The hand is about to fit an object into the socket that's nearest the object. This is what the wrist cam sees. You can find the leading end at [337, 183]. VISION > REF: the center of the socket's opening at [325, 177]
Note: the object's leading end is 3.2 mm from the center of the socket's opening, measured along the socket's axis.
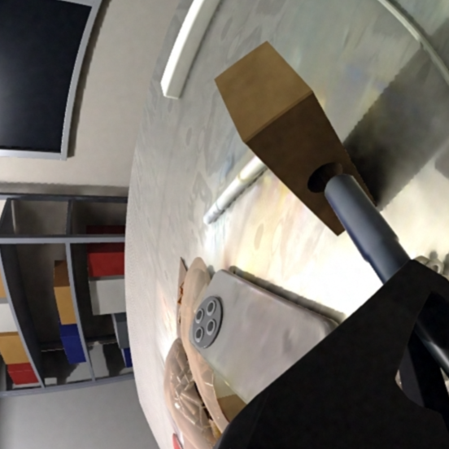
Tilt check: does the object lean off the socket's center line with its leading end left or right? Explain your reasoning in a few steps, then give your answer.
Leading end at [337, 183]
50 mm back along its center line: [407, 285]
If it were straight, that would be at [416, 285]
The difference has a component of 7.4 px left
At about 3.17 px/mm, that's 7.4 / 3.17 = 2.3 mm
Its tail end leans asin(2.3 / 50) = 3° that way, so its leading end points right
=> Right
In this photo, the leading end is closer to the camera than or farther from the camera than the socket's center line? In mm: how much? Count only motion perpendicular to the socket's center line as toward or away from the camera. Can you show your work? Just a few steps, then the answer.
Leading end at [337, 183], socket at [325, 177]
Gap along the axis ≈ 3.2 mm
Pushed straight in, it lands at [333, 178]
Its miss has a component of 5.3 px farther from the camera
Scale that way ≈ 1.55 px/mm
Offset = 5.3 / 1.55 = 3.4 mm
=> Farther, 3.4 mm
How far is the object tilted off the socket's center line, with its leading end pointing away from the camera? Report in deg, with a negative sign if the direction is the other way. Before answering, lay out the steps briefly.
Leading end at [337, 183]
50 mm back along its center line: [407, 285]
If it were straight, that would be at [416, 285]
The difference has a component of 4.1 px closer to the camera
At about 0.73 px/mm, that's 4.1 / 0.73 = 5.6 mm
Its tail end leans asin(5.6 / 50) = 6° that way, so its leading end points farther from the camera
=> 6
